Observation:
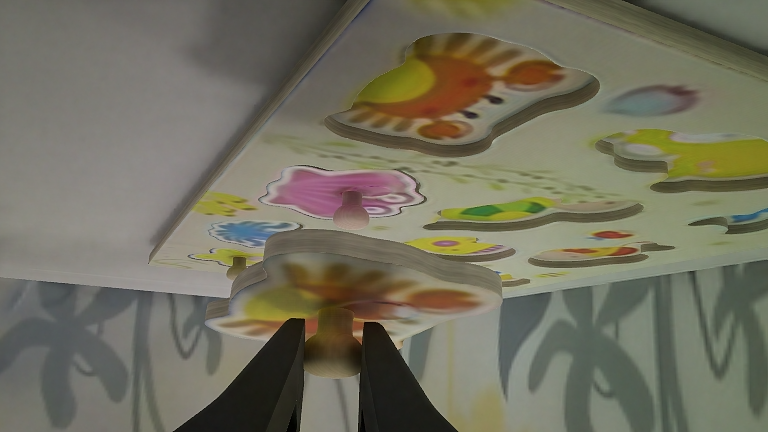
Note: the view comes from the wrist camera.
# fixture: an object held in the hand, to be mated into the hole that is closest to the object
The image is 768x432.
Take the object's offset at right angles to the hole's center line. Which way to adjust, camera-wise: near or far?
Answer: Far.

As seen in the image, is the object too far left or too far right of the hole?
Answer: Too far left

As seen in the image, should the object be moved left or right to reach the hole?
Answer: Right

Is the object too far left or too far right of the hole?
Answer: left

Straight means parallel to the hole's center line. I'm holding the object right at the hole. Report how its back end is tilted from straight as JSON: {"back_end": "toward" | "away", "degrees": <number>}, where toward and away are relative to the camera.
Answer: {"back_end": "toward", "degrees": 11.1}
